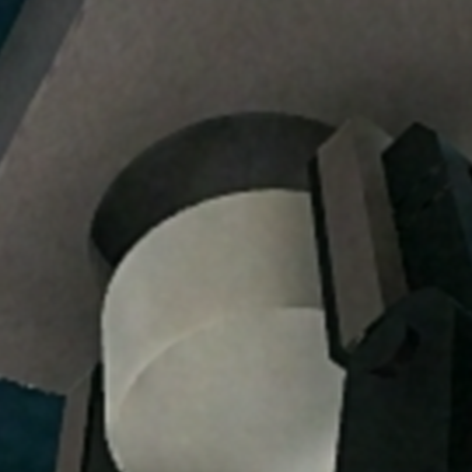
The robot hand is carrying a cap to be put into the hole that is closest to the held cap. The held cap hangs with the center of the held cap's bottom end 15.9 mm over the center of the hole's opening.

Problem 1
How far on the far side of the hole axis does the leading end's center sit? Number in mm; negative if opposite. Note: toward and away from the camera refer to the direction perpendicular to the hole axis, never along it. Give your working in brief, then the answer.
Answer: Leading end at (262, 319), hole at (246, 246)
Gap along the axis ≈ 15.9 mm
Pushed straight in, it lands at (243, 233)
Its miss has a component of 13.8 px towards the camera
Scale that way ≈ 6.38 px/mm
Offset = 13.8 / 6.38 = 2.2 mm
So: -2.2
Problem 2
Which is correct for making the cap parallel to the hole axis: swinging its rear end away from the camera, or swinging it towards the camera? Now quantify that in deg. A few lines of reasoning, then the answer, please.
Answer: If it were straight, the cap would be seen about 43° from end-on
It's seen about 42° from end-on
Its rear end leans 43 - 42 = 1° towards the camera, so its leading end points away from the camera
So: Away, 1°
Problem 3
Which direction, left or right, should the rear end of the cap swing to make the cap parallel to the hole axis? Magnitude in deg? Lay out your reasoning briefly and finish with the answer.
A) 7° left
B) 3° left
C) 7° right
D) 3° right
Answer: Leading end at (262, 319)
10 mm back along its center line: (271, 381)
If it were straight, that would be at (276, 381)
The difference has a component of 5.1 px left
At about 9.29 px/mm, that's 5.1 / 9.29 = 0.5 mm
Its rear end leans asin(0.5 / 10) = 3° that way, so its leading end points right
So: D
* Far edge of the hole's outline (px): (271, 356)
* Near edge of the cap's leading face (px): (234, 193)
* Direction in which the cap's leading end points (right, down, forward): [-0.09, -0.69, 0.72]
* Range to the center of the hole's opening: 16.6 cm
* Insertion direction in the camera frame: [-0.14, -0.68, 0.71]
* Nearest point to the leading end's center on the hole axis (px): (266, 333)
